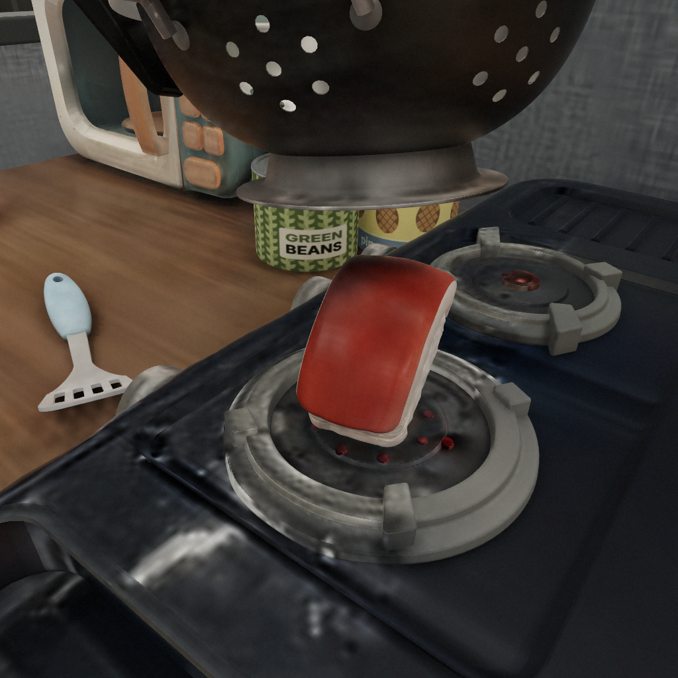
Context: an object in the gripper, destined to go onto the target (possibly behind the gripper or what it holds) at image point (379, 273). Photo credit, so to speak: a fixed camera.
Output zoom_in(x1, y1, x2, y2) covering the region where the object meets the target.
zoom_in(120, 0, 510, 390)
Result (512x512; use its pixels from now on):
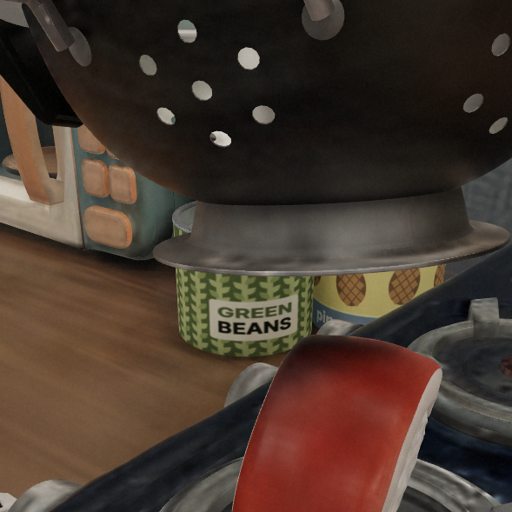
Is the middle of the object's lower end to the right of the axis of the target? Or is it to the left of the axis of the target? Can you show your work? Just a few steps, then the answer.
Lower end at (329, 244), target at (340, 359)
Gap along the axis ≈ 20.8 mm
Pushed straight on, it lands at (323, 352)
Its miss has a component of 17.6 px left
Scale that way ≈ 5.37 px/mm
Offset = 17.6 / 5.37 = 3.3 mm
So: Left
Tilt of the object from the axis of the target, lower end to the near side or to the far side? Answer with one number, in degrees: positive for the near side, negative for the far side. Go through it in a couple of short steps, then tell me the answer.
If it were straight, the object would be seen about 72° from end-on
It's seen about 82° from end-on
Its back end leans 82 - 72 = 10° to the far side, so its lower end points to the near side
So: 10
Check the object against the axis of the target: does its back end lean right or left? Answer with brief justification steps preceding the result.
Lower end at (329, 244)
30 mm back along its center line: (322, 50)
If it were straight, that would be at (338, 50)
The difference has a component of 17.1 px left
At about 6.46 px/mm, that's 17.1 / 6.46 = 2.6 mm
Its back end leans asin(2.6 / 30) = 5° that way, so its lower end points right
So: Left
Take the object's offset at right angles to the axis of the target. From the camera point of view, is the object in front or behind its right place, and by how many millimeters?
Behind, 2.4 mm
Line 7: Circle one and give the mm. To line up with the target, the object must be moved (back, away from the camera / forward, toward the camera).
Forward, toward the camera, 2.4 mm
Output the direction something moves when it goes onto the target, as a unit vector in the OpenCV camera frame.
[-0.02, 0.84, 0.55]
